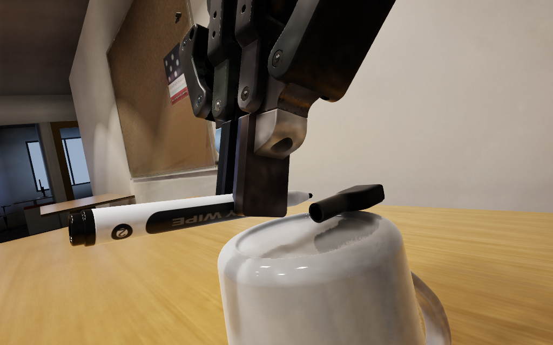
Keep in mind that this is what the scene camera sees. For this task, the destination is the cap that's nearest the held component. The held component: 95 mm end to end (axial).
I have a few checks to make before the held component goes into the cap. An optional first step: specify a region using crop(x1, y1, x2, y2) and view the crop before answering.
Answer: crop(260, 140, 360, 240)
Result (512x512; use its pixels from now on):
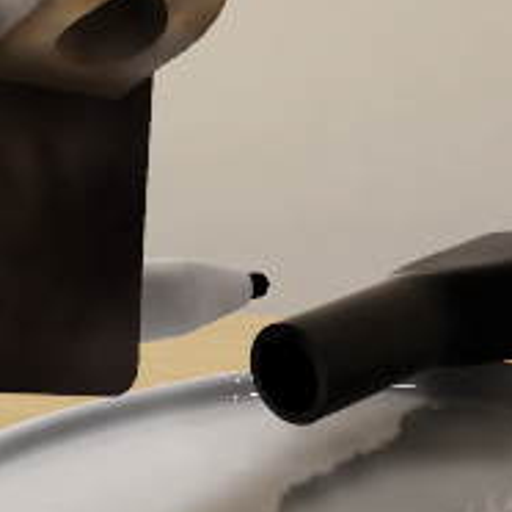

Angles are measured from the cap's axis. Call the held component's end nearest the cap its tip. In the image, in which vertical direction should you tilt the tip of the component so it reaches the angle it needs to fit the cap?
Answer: Up

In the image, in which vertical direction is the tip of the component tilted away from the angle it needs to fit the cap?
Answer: Down

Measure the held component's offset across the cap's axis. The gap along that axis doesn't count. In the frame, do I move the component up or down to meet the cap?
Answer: down

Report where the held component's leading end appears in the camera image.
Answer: [270, 282]

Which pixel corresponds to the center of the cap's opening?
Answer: [287, 375]

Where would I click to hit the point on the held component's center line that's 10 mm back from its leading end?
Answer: [191, 294]

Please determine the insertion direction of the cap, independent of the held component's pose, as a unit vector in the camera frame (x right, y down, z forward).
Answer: [0.74, -0.19, 0.64]

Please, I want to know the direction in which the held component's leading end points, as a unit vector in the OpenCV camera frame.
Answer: [0.78, -0.05, 0.63]

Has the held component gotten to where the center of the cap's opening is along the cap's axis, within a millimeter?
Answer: yes

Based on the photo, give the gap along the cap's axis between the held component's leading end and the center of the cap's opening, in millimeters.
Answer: 0

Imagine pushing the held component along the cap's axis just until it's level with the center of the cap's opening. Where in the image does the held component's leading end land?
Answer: [270, 282]
